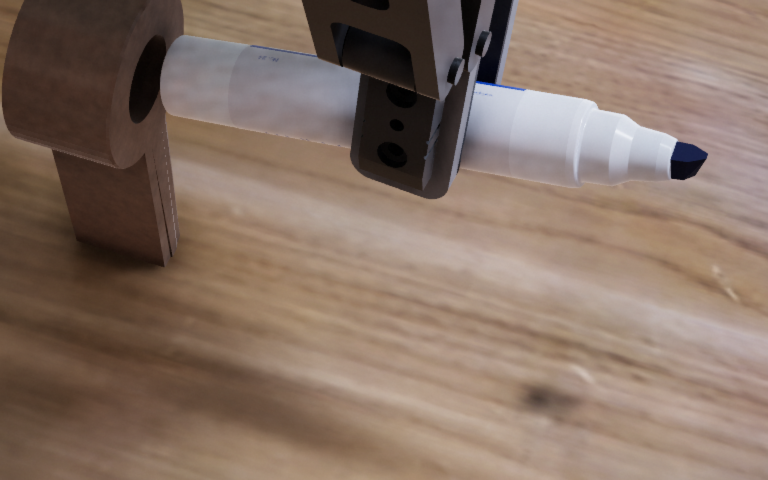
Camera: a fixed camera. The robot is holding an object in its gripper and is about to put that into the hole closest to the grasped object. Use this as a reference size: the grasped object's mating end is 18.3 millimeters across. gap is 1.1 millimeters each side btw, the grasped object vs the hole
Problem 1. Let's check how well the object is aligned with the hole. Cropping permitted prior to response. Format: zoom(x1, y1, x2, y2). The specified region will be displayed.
zoom(40, 0, 340, 300)
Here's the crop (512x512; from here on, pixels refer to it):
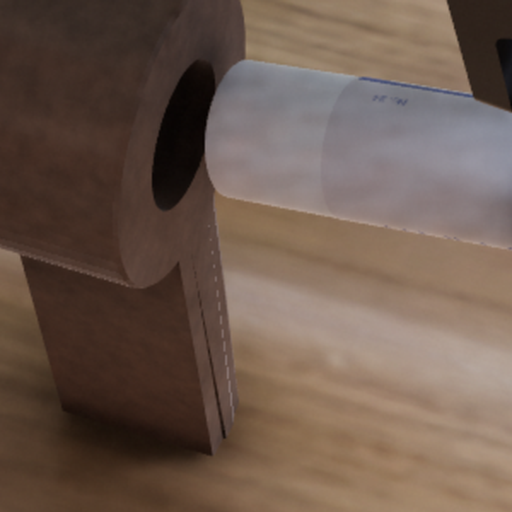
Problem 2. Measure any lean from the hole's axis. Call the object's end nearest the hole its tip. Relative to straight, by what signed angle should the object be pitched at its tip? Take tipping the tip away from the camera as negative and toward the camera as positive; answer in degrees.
+10°
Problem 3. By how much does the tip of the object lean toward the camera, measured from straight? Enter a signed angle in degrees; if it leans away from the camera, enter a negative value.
-10°
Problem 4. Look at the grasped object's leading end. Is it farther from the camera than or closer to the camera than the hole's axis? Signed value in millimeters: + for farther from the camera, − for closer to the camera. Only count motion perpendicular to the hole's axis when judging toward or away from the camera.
2.5
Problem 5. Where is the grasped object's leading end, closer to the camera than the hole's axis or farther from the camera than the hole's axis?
Farther
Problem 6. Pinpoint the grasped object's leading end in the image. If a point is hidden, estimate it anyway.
[237, 128]
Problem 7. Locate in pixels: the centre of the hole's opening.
[184, 135]
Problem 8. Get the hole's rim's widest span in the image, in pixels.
157
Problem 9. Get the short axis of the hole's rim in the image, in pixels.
49
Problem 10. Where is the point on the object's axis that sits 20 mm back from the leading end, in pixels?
[375, 152]
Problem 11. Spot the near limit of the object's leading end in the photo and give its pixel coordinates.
[206, 120]
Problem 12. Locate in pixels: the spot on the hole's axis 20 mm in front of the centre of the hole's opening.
[327, 176]
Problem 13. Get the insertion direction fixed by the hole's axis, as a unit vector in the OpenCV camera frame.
[-0.95, -0.28, 0.16]
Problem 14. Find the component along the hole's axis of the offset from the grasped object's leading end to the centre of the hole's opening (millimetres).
5.9
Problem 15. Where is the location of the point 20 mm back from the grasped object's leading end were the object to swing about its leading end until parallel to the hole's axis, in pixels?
[380, 169]
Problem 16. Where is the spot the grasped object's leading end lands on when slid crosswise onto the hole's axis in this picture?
[226, 146]
